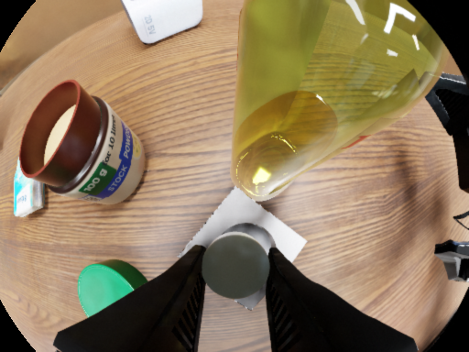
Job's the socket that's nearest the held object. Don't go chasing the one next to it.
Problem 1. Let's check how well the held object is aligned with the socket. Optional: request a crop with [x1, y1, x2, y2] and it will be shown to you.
[160, 200, 310, 350]
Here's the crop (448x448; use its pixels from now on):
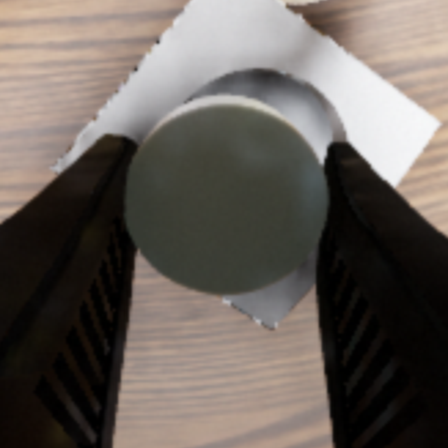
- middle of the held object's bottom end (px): [224, 179]
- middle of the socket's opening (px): [257, 159]
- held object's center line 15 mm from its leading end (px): [225, 196]
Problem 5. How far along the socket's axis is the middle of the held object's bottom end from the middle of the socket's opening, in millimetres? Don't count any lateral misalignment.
Can't tell exactly from nearly end-on: roughly 0 to 12 mm. A look from the side would settle it.
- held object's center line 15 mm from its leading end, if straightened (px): [227, 197]
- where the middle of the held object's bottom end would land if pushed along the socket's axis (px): [224, 177]
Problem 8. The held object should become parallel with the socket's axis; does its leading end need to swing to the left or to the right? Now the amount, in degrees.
1 degree left
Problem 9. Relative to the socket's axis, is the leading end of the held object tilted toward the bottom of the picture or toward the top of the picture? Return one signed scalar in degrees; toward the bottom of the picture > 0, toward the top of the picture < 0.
0
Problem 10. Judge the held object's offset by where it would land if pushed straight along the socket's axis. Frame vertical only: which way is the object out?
Toward the bottom
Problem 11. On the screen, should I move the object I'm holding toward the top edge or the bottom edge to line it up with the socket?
top
